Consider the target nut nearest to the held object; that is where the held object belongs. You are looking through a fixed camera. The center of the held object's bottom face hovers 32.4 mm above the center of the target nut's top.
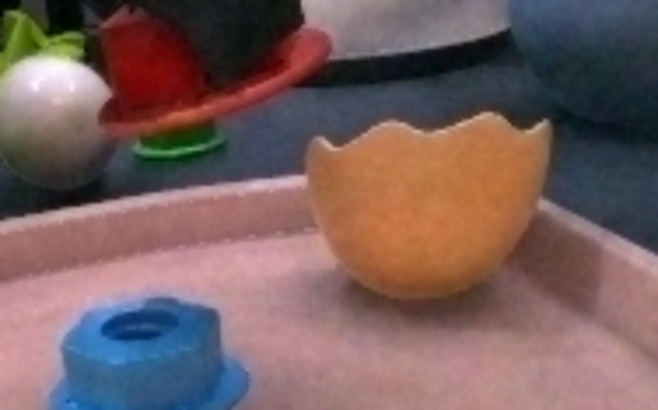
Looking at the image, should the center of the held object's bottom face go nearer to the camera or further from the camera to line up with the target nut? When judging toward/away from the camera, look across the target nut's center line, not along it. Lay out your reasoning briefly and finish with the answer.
Lower end at (213, 90), target nut at (139, 324)
Gap along the axis ≈ 32.4 mm
Pushed straight on, it lands at (228, 304)
Its miss has a component of 9.1 px further from the camera
Scale that way ≈ 2.3 px/mm
Offset = 9.1 / 2.3 = 4.0 mm
Final answer: nearer
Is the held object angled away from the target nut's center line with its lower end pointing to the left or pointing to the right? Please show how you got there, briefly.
Lower end at (213, 90)
10 mm back along its center line: (194, 14)
If it were straight, that would be at (207, 10)
The difference has a component of 13.9 px to the left
At about 7.32 px/mm, that's 13.9 / 7.32 = 1.9 mm
Its rear end leans asin(1.9 / 10) = 11° that way, so its lower end points to the right
Final answer: right
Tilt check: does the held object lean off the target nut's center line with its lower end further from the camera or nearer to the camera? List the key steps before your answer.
If it were straight, the held object would be seen about 81° from end-on
It's seen about 78° from end-on
Its rear end leans 81 - 78 = 3° nearer to the camera, so its lower end points further from the camera
Final answer: further
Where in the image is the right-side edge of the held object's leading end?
(331, 48)
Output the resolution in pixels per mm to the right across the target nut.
6.2
